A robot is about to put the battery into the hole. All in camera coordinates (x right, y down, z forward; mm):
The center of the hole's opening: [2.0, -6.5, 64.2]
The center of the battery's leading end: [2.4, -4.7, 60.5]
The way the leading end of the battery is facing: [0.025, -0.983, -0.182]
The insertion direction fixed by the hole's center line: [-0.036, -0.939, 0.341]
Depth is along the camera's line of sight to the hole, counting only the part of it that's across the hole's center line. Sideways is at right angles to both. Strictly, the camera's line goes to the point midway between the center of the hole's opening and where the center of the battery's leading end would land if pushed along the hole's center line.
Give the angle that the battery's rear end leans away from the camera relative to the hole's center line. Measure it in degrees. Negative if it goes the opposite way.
+30
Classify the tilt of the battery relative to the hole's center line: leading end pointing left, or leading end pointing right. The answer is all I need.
Right
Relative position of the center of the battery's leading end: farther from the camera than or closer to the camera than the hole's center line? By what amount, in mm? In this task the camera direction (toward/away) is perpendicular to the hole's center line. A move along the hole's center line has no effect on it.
2.9 mm closer
